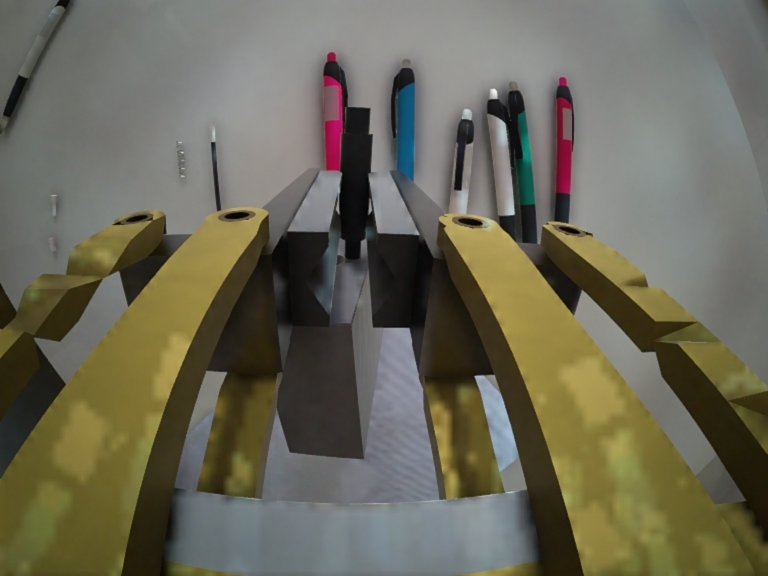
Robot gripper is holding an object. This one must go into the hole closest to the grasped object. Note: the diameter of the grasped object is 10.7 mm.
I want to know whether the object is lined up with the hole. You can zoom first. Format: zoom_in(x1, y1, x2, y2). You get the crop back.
zoom_in(260, 150, 410, 300)
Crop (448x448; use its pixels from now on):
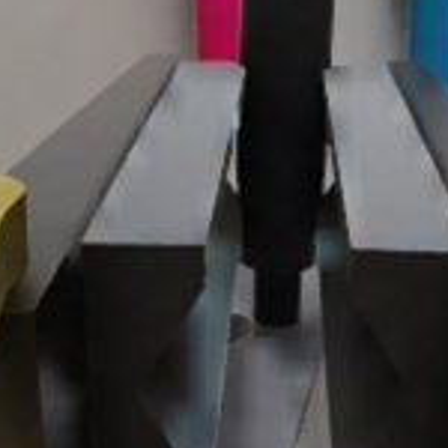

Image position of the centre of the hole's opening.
(204, 329)

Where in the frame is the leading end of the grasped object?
(276, 318)

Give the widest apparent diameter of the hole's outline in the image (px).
98

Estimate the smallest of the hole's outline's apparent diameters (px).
36

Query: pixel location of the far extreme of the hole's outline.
(204, 311)

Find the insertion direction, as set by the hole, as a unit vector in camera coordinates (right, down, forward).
[0.03, 0.90, 0.45]

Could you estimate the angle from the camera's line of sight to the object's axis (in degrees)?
68.2

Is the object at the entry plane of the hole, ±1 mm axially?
yes

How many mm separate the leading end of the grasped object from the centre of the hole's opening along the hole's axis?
0.8 mm

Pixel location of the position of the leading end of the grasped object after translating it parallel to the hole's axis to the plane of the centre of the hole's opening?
(277, 324)

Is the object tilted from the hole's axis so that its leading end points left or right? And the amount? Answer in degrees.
4.7° left

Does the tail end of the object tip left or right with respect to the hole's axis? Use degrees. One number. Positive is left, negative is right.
-4.7

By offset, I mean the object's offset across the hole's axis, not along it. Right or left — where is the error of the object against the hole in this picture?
Right

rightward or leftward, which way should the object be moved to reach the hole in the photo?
leftward
